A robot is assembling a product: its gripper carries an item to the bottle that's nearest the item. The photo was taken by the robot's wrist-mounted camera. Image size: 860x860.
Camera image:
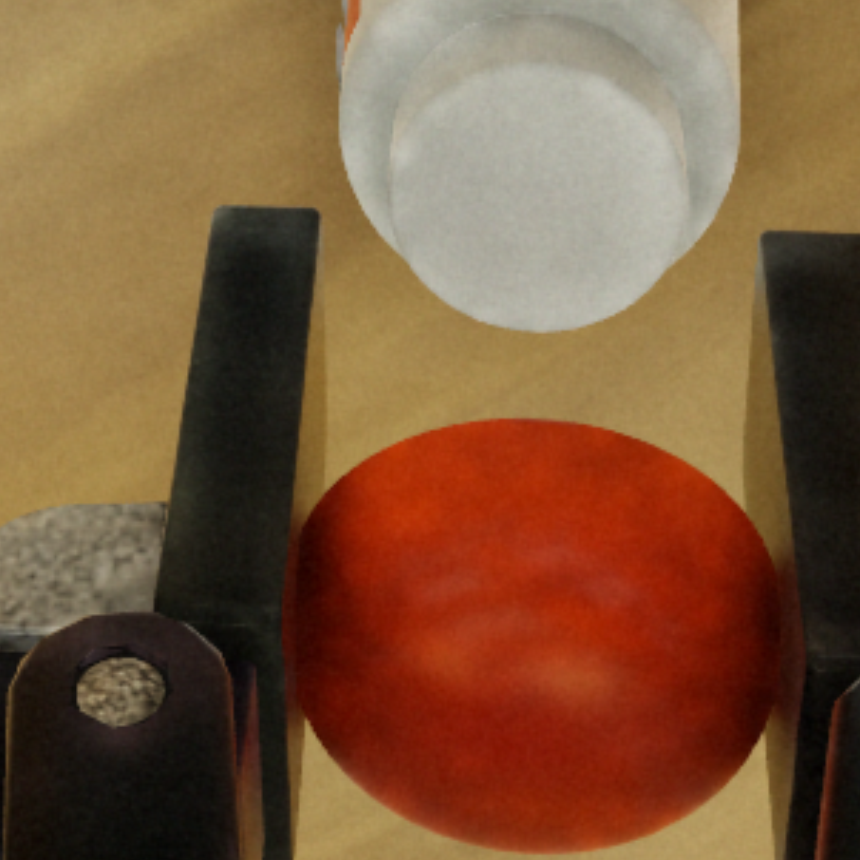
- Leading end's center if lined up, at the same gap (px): [530, 502]
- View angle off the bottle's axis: 27°
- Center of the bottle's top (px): [535, 203]

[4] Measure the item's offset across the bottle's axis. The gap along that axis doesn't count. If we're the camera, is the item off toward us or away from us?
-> away from us

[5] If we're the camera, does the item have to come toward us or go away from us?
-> toward us

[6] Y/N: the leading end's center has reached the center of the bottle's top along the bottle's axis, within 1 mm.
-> No
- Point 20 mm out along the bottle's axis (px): [533, 340]
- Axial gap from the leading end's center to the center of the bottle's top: 39.5 mm
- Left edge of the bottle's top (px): [383, 198]
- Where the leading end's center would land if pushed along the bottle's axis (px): [536, 281]
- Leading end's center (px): [531, 593]
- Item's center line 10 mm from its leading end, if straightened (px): [529, 694]
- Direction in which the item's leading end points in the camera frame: [0.11, -0.52, 0.85]

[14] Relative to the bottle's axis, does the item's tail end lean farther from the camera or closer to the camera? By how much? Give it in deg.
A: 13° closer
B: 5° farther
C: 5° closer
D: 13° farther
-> D
